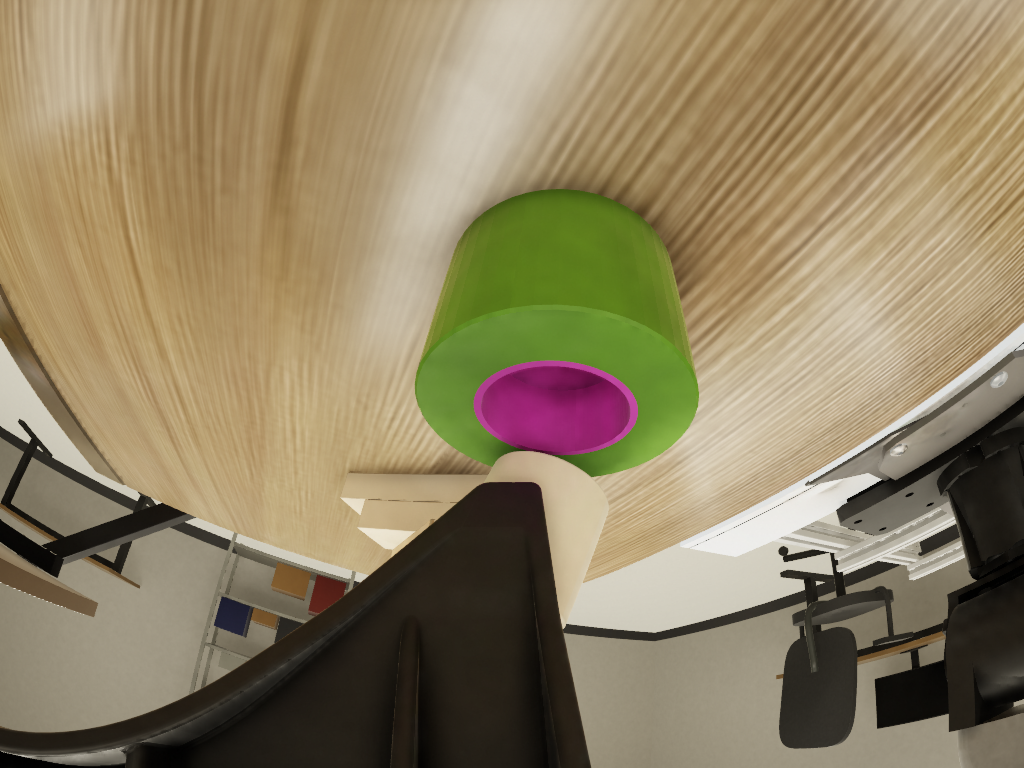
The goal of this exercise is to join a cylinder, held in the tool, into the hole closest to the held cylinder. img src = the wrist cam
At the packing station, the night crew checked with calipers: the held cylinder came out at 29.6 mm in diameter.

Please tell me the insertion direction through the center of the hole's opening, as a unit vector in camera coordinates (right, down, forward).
[0.10, -0.78, 0.62]
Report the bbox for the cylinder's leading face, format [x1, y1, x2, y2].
[493, 449, 609, 526]
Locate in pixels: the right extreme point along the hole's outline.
(630, 418)
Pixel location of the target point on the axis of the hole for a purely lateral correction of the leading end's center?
(553, 445)
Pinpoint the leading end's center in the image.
(550, 491)
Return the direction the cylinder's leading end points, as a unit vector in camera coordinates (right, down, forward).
[0.40, -0.64, 0.66]
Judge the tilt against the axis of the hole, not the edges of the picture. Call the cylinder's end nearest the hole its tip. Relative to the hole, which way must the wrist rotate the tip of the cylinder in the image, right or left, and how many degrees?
Left, 17 degrees
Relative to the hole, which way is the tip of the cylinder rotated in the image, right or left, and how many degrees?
Right, 17 degrees
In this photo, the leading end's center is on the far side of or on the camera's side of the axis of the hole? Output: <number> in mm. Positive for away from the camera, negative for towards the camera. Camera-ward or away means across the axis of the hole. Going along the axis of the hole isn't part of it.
21.4
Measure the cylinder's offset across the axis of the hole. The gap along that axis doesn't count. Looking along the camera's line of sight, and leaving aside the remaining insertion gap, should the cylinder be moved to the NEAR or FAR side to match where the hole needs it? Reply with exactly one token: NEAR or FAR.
NEAR
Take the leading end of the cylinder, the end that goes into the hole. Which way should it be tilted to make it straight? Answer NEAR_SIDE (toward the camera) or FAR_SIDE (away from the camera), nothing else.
NEAR_SIDE
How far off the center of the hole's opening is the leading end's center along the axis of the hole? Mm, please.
7.5 mm
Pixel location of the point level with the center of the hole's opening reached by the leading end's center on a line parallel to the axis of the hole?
(551, 463)
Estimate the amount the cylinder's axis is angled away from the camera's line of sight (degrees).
58°
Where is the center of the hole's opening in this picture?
(555, 414)
